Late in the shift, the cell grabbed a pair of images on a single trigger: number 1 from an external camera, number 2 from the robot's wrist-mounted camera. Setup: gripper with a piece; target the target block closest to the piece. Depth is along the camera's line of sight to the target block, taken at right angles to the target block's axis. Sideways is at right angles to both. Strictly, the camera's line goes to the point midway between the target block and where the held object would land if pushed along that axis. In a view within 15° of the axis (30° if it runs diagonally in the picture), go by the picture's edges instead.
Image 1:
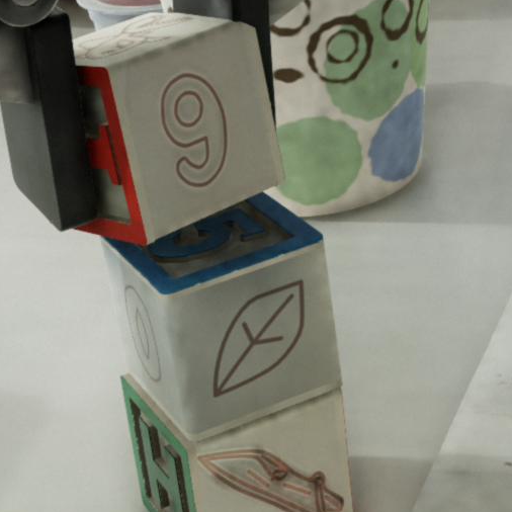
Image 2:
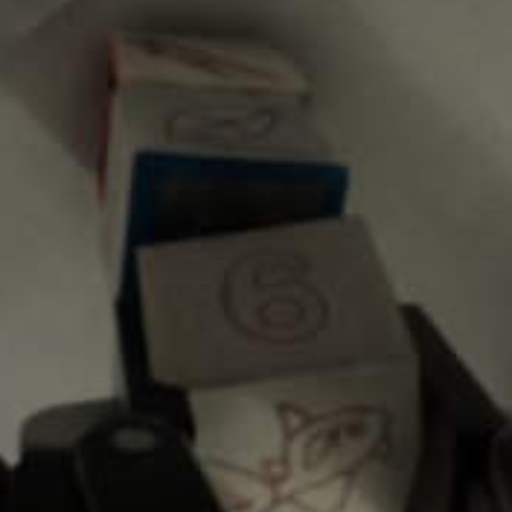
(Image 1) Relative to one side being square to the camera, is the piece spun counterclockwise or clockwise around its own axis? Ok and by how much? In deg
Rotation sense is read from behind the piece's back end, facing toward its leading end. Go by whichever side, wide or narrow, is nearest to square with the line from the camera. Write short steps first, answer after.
Across its leading end, its midline runs from [95, 234] to [231, 175]
Square to the camera, that would run from [80, 223] to [250, 184]
So it's rolled about 34° counterclockwise
Answer: counterclockwise, 34°
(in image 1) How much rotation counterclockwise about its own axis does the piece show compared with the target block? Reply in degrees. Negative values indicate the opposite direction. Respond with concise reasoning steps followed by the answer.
Across its leading end, its midline runs from [95, 234] to [231, 175]
Matched to the target block, that would run from [85, 230] to [243, 178]
So it's rolled about 15° counterclockwise
Answer: 15
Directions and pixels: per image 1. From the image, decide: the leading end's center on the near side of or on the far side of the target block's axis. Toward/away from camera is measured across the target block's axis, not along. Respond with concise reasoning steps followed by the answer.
Image 1: leading end at [165, 204], target block at [207, 231]
Image 2: leading end at [256, 315], target block at [229, 255]
Let g be the gap along the axis, d the offset away from image 1's camera, and s the offset to the right in image 1
s ≈ -6.2 mm
In image 1 it looks 5.8 mm out along the axis: 0.89 g + 0.45 d + 0.01 s = 5.8
In image 2 it looks 0.7 mm across the axis (right is positive): -0.72 d - 0.69 s = 0.7
Solving: g = 4.1 mm, d = 5.0 mm
Answer: far side
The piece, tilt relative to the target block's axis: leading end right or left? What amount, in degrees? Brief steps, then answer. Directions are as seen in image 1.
Leading end at [165, 204]
20 mm back along its center line: [140, 92]
If it were straight, that would be at [147, 96]
The difference has a component of 6.7 px left
At about 5.99 px/mm, that's 6.7 / 5.99 = 1.1 mm
Its back end leans asin(1.1 / 20) = 3° that way, so its leading end points right
Answer: right, 3°
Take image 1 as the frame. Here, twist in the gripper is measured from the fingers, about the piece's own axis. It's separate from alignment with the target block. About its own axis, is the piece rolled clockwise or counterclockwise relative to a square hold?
counterclockwise
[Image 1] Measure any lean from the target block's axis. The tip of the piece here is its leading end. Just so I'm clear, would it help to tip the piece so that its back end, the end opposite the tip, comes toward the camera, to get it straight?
Yes
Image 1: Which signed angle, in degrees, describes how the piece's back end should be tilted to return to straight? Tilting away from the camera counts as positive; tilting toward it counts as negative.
-9°
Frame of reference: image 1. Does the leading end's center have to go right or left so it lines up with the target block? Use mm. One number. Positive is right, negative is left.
6.2
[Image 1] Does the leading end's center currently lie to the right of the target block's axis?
no
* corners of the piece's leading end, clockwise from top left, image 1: [48, 223], [180, 167], [286, 183], [148, 246]
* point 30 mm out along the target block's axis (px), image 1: [181, 66]
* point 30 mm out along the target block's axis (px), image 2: [270, 368]
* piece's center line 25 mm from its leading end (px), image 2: [288, 442]
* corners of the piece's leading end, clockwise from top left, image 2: [134, 244], [359, 210], [369, 380], [163, 409]
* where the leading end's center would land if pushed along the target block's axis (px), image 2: [251, 301]
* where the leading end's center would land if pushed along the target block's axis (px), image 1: [169, 224]
